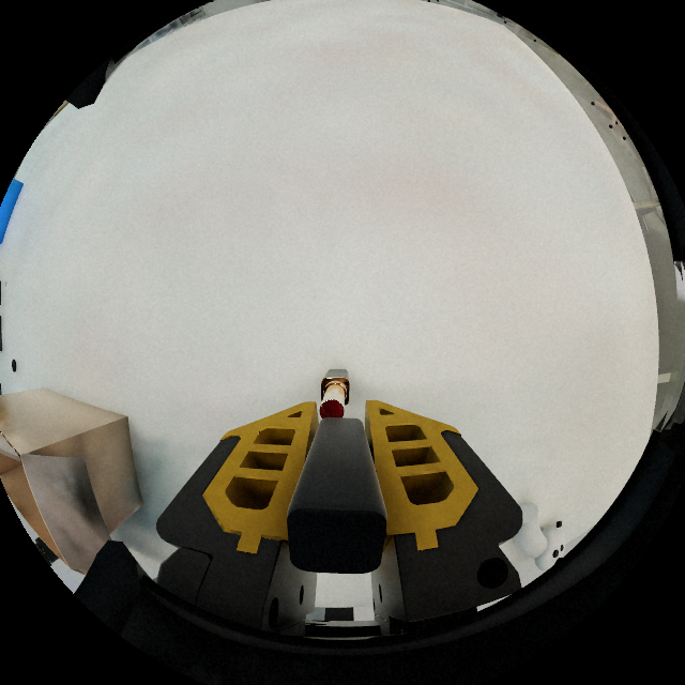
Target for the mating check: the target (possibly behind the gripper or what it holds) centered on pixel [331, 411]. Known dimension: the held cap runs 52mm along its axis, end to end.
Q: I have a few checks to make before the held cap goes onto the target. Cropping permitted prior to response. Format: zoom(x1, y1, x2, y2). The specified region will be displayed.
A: zoom(270, 390, 390, 510)
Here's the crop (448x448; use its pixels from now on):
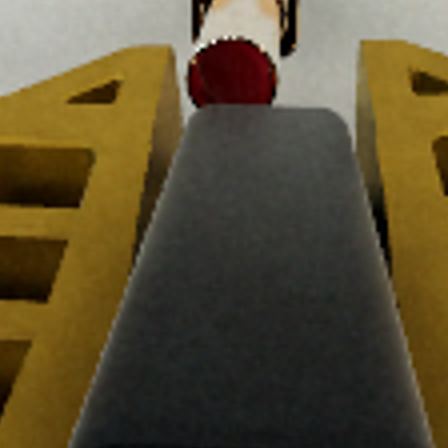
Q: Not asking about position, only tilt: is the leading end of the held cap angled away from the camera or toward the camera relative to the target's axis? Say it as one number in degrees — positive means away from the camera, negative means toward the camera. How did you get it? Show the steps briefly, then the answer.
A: Leading end at (265, 183)
30 mm back along its center line: (258, 341)
If it were straight, that would be at (259, 357)
The difference has a component of 15.9 px toward the camera
At about 13.55 px/mm, that's 15.9 / 13.55 = 1.2 mm
Its back end leans asin(1.2 / 30) = 2° that way, so its leading end points away from the camera
Answer: 2
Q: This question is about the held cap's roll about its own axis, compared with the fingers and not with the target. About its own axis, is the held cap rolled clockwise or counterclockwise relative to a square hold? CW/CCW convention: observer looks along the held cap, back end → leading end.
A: clockwise
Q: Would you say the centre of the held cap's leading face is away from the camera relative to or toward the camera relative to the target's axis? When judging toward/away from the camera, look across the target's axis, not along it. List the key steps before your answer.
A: Leading end at (265, 183), target at (232, 81)
Gap along the axis ≈ 9.7 mm
Pushed straight on, it lands at (267, 148)
Its miss has a component of 63.6 px away from the camera
Scale that way ≈ 9.53 px/mm
Offset = 63.6 / 9.53 = 6.7 mm
Answer: away
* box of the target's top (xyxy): [184, 35, 279, 125]
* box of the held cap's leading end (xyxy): [182, 101, 352, 259]
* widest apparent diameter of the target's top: 95 px
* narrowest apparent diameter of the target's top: 89 px
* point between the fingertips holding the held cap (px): (267, 69)
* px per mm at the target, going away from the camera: 9.7
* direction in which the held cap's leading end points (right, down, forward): [0.01, 0.04, 1.00]
